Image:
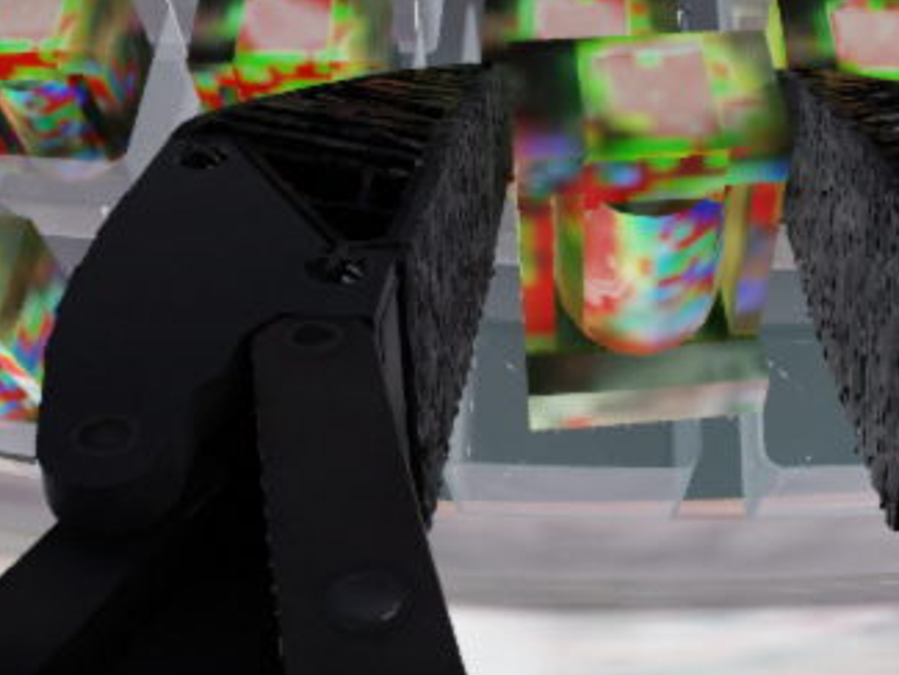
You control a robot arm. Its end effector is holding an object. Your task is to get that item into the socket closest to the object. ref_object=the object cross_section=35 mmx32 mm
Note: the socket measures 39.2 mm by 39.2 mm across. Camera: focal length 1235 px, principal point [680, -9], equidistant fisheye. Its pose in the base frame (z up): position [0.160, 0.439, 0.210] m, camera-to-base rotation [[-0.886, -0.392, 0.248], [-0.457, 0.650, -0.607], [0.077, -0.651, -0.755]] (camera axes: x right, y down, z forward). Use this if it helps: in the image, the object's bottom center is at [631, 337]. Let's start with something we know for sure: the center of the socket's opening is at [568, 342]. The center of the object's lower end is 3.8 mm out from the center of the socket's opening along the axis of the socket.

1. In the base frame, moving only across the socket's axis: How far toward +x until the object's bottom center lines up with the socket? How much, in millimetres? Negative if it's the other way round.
+9
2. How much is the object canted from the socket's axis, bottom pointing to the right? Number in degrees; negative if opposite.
+1
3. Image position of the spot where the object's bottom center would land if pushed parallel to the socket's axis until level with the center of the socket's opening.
[630, 348]
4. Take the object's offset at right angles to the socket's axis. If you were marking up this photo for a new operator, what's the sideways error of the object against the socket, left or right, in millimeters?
Right, 9 mm
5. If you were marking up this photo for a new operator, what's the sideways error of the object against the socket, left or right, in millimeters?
Right, 9 mm
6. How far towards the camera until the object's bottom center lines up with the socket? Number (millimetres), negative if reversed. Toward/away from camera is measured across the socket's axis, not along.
0
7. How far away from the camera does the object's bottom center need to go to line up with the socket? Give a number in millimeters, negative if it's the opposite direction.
0
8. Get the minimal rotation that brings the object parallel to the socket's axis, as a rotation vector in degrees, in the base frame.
[-8, -5, 0]
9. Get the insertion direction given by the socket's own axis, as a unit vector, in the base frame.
[0.00, 0.00, -1.00]
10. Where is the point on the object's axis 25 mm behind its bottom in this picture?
[637, 234]
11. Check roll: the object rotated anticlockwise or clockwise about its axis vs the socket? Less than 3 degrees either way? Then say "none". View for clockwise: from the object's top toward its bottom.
Anticlockwise
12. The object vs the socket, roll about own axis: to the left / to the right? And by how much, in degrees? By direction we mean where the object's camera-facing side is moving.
6 degrees right
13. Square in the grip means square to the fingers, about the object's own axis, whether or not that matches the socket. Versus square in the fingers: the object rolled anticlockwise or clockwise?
Anticlockwise
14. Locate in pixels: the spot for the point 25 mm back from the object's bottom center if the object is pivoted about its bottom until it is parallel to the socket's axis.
[639, 259]
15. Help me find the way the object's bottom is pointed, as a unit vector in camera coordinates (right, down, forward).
[-0.06, 0.76, 0.64]
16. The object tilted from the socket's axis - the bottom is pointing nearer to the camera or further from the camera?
Nearer
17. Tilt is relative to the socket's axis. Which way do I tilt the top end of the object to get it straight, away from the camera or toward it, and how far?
Toward the camera, 9 degrees
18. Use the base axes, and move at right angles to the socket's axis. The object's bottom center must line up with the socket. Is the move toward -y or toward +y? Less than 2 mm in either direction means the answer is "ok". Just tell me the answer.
+y
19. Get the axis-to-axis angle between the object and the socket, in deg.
9
